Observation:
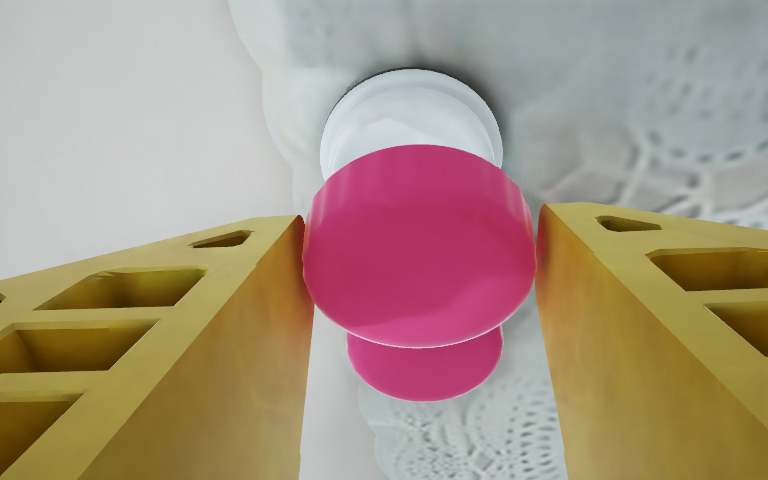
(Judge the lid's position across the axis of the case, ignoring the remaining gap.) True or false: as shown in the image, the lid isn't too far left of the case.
True
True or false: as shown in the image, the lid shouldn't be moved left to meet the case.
False
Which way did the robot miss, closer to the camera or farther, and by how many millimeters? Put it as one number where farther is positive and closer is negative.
-5.0 mm
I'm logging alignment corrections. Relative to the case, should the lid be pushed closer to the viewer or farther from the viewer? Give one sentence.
It should be pushed farther from the viewer.
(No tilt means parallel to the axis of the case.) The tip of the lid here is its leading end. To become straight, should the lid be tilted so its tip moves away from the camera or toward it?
It should be tilted so its tip moves away from the camera.
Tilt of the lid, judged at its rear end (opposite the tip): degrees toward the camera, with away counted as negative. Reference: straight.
-8.2°
